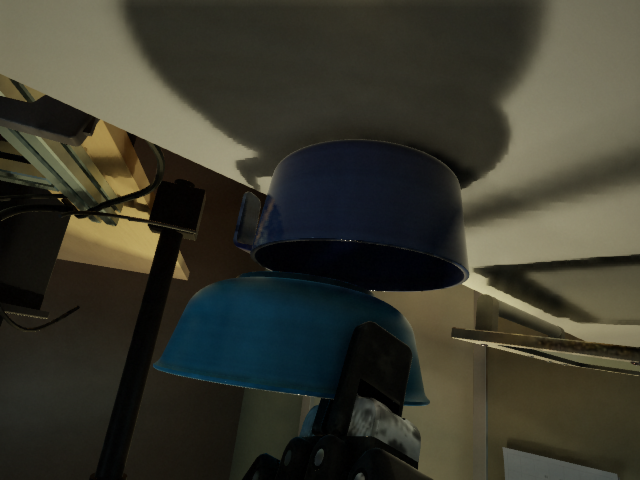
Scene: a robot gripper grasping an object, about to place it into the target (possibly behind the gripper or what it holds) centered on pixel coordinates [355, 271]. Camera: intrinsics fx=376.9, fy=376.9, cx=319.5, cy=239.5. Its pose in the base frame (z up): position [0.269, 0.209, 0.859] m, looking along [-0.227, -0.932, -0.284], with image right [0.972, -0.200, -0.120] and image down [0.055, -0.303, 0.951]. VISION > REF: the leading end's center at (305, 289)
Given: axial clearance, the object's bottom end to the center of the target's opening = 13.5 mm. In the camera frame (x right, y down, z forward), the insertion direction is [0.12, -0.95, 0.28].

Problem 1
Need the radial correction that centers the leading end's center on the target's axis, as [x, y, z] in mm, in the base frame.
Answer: [21.6, -12.8, 0.0]
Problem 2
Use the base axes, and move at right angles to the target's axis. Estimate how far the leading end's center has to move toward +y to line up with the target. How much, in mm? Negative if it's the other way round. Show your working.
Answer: Move to the right ≈ 23.6 mm, along [0.98, -0.19, 0.00]
Move away from the viewer ≈ 8.4 mm, along [-0.19, -0.98, 0.00]
y: 23.6 × -0.19 + 8.4 × -0.98 = -12.7 mm
Final answer: -12.7
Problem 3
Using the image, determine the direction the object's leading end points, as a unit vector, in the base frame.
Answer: [0.00, -0.03, -1.00]
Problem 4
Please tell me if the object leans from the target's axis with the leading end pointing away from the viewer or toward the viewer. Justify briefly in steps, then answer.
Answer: If it were straight, the object would be seen about 81° from end-on
It's seen about 79° from end-on
Its back end leans 81 - 79 = 2° toward the viewer, so its leading end points away from the viewer
Final answer: away
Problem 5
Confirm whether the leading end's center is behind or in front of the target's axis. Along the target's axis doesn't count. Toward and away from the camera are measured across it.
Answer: in front
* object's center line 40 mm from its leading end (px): (293, 377)
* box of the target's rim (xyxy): [255, 240, 463, 291]
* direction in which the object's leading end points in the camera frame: [0.13, -0.94, 0.32]
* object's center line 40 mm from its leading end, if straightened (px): (294, 377)
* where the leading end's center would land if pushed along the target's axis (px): (309, 262)
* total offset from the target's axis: 25.1 mm
